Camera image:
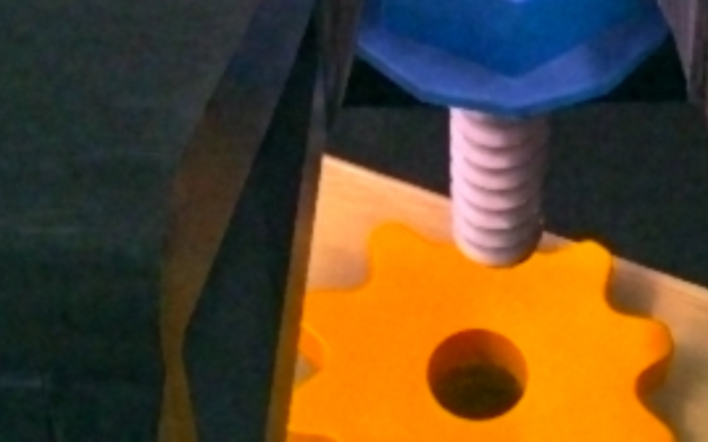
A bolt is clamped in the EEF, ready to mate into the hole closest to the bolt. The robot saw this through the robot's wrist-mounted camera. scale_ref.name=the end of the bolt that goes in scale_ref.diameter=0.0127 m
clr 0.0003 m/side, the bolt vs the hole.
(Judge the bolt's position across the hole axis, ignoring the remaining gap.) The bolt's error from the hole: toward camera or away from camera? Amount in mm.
Away from camera, 3.3 mm.
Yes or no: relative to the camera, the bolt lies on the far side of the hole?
Yes
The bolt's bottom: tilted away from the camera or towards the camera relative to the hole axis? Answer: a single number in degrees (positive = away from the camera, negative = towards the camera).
0
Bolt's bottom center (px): [498, 230]
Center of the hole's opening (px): [477, 373]
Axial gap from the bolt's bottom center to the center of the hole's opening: 30.5 mm
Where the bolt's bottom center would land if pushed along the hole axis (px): [492, 351]
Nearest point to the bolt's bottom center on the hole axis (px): [482, 252]
